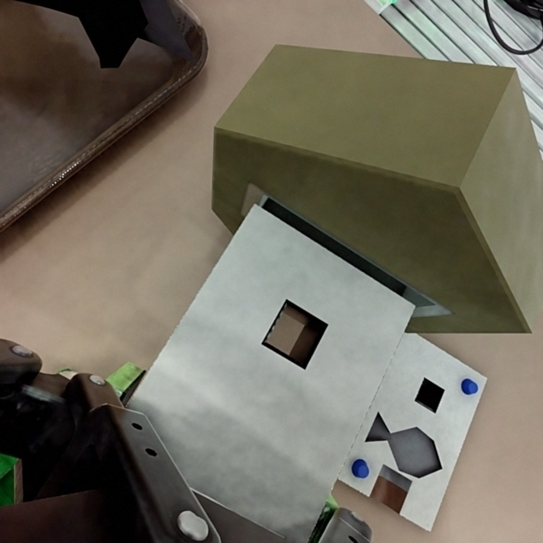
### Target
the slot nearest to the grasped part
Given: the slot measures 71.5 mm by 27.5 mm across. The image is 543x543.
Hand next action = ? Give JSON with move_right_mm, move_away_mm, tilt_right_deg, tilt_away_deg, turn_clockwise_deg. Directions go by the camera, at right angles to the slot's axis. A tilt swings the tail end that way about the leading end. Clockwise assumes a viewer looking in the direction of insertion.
{"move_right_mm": 3.1, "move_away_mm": 3.9, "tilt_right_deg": -1, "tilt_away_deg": -1, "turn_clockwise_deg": -2}
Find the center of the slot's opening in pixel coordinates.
(336, 259)
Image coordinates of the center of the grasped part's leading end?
(326, 261)
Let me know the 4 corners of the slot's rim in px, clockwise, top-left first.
(263, 194), (436, 305), (394, 310), (252, 220)
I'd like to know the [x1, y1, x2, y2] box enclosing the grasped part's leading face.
[246, 203, 416, 308]
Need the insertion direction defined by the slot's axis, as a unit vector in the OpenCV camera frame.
[0.50, -0.83, 0.25]
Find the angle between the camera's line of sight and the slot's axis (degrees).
68°
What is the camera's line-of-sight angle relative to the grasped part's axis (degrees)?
71°
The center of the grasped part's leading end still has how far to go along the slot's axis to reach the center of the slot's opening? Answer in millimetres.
4.3 mm
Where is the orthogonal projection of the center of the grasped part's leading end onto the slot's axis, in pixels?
(331, 268)
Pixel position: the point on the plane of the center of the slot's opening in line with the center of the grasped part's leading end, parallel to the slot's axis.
(331, 251)
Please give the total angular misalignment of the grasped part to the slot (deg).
1°
